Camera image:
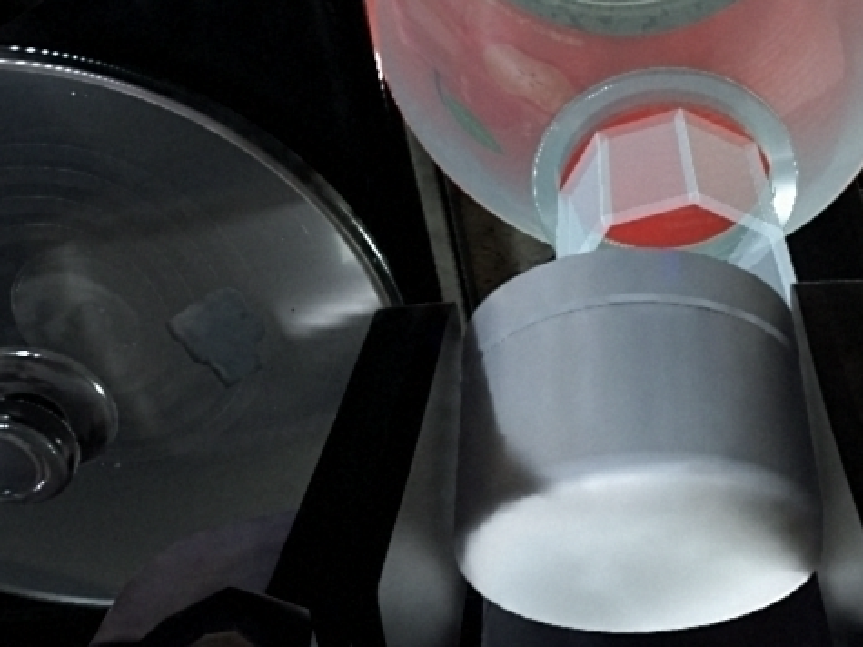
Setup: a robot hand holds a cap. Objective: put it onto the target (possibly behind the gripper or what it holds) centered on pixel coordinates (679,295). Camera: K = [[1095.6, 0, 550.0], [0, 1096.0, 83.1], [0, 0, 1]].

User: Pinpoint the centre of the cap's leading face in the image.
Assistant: (628, 348)

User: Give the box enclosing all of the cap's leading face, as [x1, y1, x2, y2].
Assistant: [462, 243, 796, 434]

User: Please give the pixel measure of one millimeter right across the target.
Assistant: 9.6

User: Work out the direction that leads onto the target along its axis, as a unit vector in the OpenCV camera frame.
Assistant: [0.01, -0.47, 0.88]

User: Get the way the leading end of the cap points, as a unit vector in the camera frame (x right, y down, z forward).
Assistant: [-0.01, -0.68, 0.74]

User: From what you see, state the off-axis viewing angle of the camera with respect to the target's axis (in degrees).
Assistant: 39

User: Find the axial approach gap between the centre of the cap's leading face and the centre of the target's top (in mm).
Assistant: 12

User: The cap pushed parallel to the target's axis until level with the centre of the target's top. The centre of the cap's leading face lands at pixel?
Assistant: (623, 268)

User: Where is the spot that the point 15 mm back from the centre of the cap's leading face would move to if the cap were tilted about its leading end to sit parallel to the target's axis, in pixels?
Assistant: (637, 473)

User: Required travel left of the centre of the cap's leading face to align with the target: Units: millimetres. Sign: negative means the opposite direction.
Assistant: -6

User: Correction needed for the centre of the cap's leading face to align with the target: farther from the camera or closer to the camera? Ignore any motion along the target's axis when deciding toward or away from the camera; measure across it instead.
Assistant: farther

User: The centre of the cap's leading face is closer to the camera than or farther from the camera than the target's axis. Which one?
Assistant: closer

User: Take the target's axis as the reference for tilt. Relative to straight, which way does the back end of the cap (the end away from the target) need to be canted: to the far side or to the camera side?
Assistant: Camera side
